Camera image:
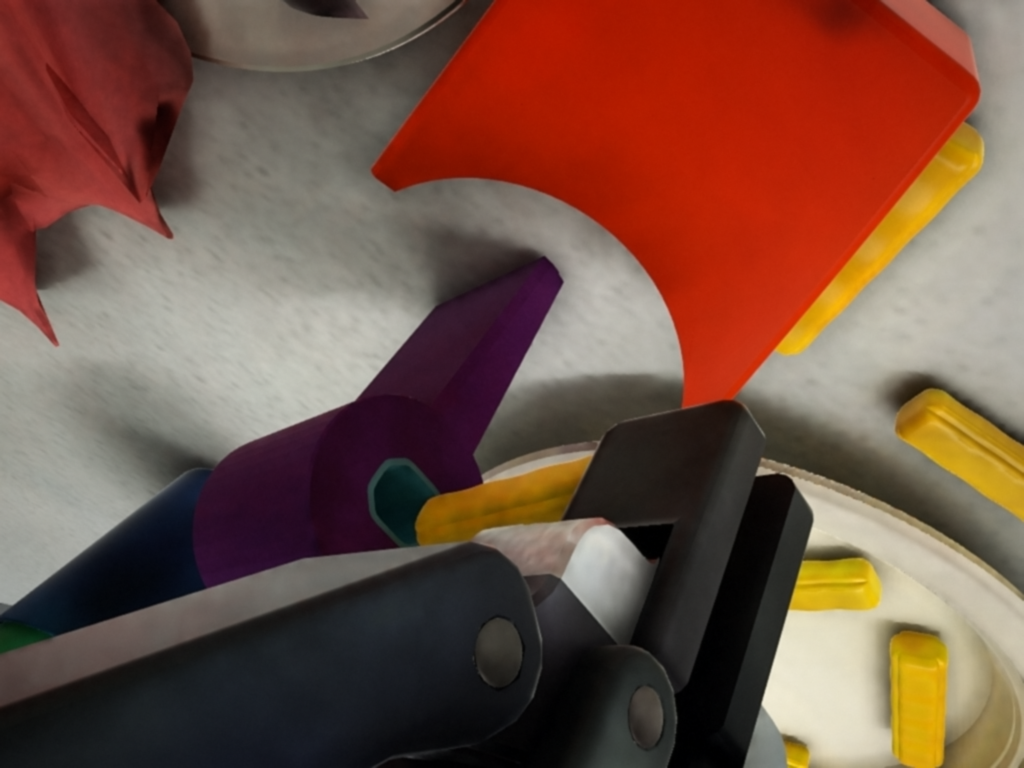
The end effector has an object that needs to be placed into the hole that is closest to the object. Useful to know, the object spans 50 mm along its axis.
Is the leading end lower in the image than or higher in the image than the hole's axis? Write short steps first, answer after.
Leading end at (436, 536), hole at (406, 504)
Gap along the axis ≈ 5.9 mm
Pushed straight in, it lands at (413, 541)
Its miss has a component of 37.7 px toward the bottom of the picture
Scale that way ≈ 5.92 px/mm
Offset = 37.7 / 5.92 = 6.4 mm
Answer: lower
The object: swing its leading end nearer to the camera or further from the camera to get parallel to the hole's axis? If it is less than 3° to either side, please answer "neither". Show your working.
Leading end at (436, 536)
20 mm back along its center line: (529, 514)
If it were straight, that would be at (523, 519)
The difference has a component of 7.7 px further from the camera
At about 4.48 px/mm, that's 7.7 / 4.48 = 1.7 mm
Its back end leans asin(1.7 / 20) = 5° that way, so its leading end points nearer to the camera
Answer: further
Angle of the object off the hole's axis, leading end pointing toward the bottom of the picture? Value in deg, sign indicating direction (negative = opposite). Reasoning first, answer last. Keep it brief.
Leading end at (436, 536)
20 mm back along its center line: (529, 514)
If it were straight, that would be at (523, 519)
The difference has a component of 3.1 px toward the top of the picture
At about 6.68 px/mm, that's 3.1 / 6.68 = 0.5 mm
Its back end leans asin(0.5 / 20) = 1° that way, so its leading end points toward the bottom of the picture
Answer: 1
